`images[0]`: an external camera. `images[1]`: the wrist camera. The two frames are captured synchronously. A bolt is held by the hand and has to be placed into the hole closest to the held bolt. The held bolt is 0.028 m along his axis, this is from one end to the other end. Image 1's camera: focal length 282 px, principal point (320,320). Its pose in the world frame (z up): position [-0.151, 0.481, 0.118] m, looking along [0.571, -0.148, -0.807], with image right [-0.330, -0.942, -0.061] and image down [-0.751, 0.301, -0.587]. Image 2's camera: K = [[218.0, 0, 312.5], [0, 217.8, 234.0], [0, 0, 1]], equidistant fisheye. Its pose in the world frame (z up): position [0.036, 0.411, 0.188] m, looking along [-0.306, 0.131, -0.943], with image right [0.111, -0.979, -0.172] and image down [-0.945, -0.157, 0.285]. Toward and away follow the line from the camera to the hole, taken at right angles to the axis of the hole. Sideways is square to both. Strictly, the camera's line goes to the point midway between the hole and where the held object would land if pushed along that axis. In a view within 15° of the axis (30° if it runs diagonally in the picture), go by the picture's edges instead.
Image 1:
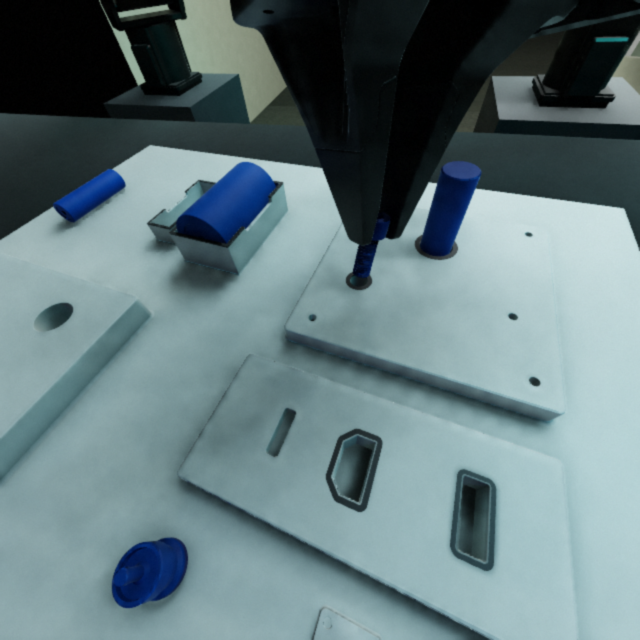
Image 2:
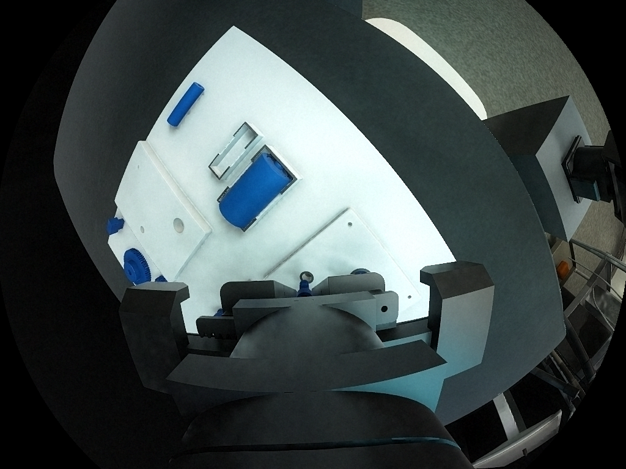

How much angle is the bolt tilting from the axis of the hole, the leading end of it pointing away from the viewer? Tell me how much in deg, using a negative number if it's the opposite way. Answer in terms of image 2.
9

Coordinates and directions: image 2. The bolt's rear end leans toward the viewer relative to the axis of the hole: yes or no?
yes

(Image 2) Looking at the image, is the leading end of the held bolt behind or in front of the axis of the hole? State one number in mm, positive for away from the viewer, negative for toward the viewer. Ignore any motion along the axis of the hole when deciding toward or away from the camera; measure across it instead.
2.8

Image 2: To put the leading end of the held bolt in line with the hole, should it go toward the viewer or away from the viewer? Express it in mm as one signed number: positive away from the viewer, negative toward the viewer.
-2.8
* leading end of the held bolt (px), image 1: (360,273)
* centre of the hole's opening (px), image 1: (358,280)
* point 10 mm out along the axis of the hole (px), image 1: (359,265)
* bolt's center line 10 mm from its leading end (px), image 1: (365,255)
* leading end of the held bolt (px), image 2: (304,283)
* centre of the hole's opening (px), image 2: (306,277)
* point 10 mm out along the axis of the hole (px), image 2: (304,282)
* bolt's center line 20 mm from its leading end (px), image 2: (304,294)
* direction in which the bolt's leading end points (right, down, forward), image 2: [-0.05, -0.21, 0.98]
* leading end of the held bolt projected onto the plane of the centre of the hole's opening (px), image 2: (305,280)
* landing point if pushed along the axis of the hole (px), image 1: (360,284)
